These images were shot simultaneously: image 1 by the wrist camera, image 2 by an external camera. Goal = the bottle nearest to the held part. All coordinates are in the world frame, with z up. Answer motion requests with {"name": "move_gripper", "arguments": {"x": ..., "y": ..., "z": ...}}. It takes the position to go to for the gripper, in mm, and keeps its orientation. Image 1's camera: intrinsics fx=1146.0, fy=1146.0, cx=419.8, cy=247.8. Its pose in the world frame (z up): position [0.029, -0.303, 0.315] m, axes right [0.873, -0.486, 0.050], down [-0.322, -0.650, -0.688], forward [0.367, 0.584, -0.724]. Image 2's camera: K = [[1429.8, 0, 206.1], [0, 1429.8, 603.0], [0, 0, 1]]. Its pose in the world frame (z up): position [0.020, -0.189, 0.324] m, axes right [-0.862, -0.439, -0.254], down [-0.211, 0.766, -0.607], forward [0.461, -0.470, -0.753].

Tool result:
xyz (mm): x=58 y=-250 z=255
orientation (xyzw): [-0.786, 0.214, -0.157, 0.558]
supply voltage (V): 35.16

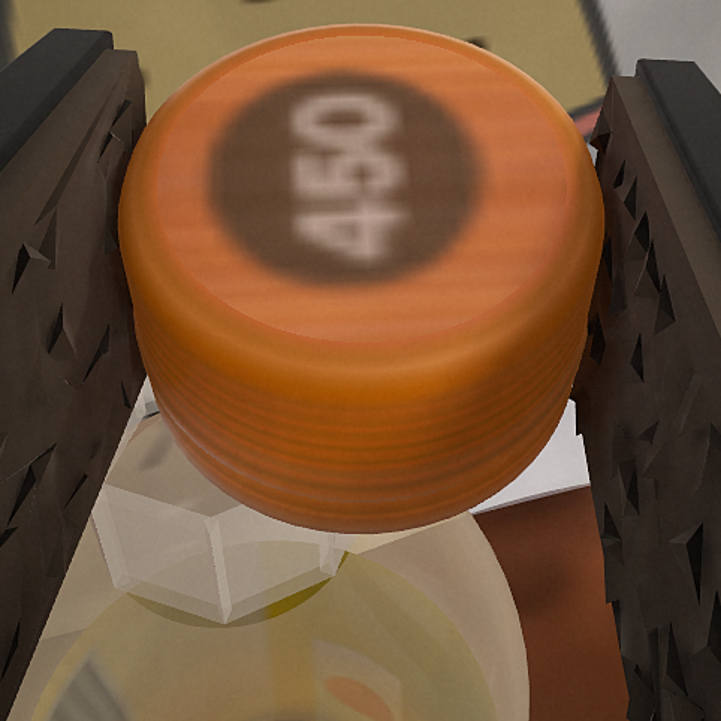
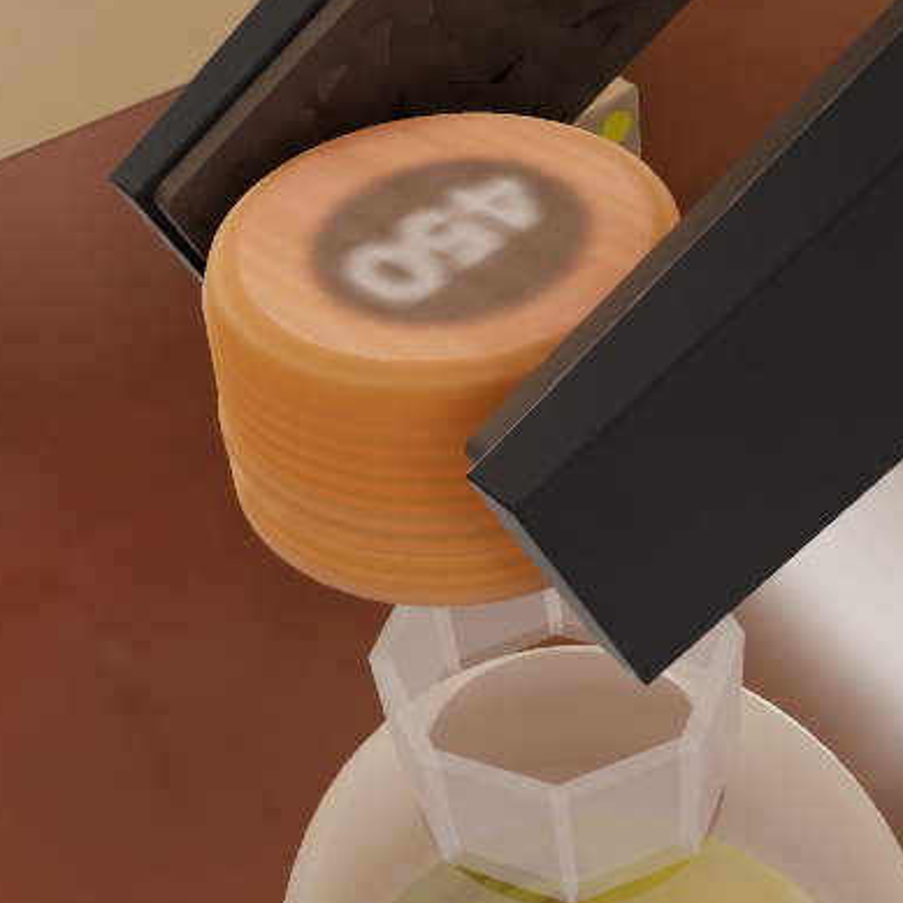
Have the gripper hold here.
{"name": "move_gripper", "arguments": {"x": 58, "y": -250, "z": 255}}

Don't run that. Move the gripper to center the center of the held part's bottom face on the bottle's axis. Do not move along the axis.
{"name": "move_gripper", "arguments": {"x": 48, "y": -242, "z": 255}}
